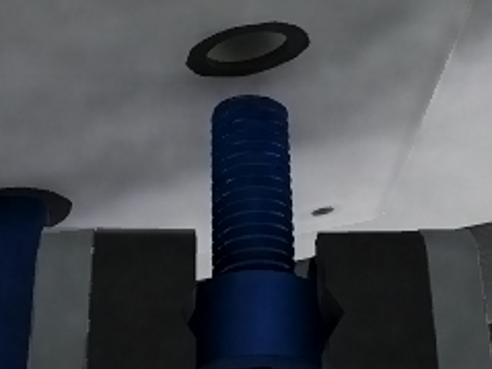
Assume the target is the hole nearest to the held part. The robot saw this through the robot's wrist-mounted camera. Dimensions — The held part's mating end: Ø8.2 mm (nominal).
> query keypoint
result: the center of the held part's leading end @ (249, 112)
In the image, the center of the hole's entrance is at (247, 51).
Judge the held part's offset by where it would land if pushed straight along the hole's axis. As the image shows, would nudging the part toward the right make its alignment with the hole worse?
No

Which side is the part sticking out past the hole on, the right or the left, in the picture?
left

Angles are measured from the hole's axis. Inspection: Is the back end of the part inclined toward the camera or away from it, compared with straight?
The back end is inclined 10° toward the camera.

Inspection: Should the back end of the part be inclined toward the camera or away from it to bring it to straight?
The back end should be inclined 10° away from the camera.

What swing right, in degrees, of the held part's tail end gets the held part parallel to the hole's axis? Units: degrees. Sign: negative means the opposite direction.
9

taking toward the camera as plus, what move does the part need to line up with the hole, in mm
+7.6 mm

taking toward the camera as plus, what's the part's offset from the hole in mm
-7.6 mm
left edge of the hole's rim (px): (205, 60)
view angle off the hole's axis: 67 degrees
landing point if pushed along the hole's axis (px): (242, 81)
